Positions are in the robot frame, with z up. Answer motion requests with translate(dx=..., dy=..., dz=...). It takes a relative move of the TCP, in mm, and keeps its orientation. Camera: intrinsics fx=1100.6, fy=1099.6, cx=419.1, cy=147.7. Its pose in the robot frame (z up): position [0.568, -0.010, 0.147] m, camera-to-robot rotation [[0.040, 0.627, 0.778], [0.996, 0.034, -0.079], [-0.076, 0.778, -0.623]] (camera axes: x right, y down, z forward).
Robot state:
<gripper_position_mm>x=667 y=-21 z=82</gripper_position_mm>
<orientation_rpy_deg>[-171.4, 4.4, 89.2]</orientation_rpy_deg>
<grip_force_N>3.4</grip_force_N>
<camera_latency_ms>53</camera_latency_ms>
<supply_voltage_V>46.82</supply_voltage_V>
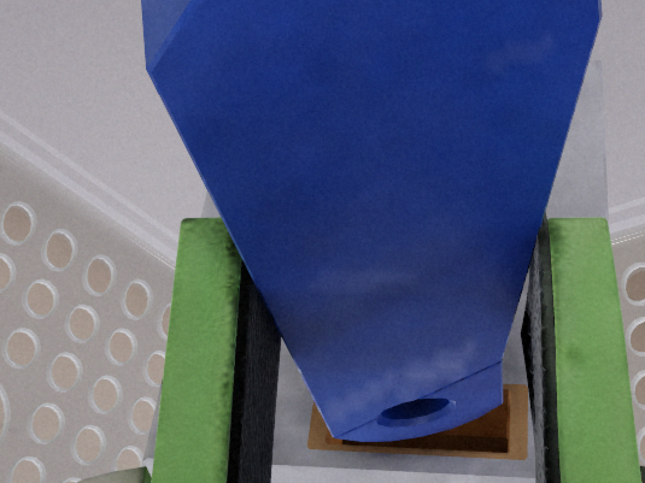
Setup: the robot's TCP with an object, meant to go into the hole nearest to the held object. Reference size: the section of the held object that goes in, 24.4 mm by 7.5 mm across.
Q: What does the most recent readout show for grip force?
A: 3.4 N
